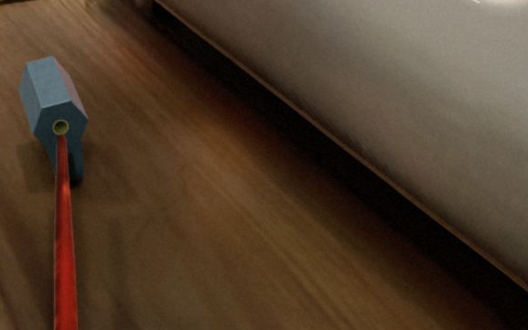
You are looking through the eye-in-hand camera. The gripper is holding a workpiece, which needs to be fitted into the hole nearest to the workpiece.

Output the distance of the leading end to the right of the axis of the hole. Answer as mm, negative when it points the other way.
-1.1

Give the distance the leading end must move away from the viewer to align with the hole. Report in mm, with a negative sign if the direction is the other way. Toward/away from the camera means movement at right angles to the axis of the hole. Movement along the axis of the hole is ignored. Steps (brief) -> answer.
Leading end at (61,137), hole at (60,127)
Gap along the axis ≈ 10.4 mm
Pushed straight in, it lands at (55,121)
Its miss has a component of 7.6 px toward the viewer
Scale that way ≈ 2.43 px/mm
Offset = 7.6 / 2.43 = 3.1 mm
Final answer: 3.1

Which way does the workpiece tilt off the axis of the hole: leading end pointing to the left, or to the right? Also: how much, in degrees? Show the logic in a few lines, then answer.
Leading end at (61,137)
50 mm back along its center line: (62,232)
If it were straight, that would be at (95,229)
The difference has a component of 32.0 px to the left
At about 3.24 px/mm, that's 32.0 / 3.24 = 9.9 mm
Its tail end leans asin(9.9 / 50) = 11° that way, so its leading end points to the right
Final answer: 11 degrees right
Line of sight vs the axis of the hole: 34 degrees
